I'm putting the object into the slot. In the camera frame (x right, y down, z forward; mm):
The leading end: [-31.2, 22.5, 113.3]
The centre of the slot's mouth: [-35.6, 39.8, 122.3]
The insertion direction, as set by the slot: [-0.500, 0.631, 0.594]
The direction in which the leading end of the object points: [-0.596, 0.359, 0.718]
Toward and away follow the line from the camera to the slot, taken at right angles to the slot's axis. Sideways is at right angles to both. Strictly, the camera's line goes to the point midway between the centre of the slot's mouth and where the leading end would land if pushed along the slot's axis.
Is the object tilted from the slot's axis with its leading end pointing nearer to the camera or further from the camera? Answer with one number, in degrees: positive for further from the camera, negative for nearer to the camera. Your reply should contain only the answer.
13
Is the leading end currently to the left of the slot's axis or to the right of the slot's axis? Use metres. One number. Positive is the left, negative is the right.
0.0069
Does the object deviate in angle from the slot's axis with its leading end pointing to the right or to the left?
left
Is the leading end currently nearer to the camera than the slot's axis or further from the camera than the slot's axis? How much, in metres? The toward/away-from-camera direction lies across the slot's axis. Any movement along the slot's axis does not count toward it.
0.0031 m further
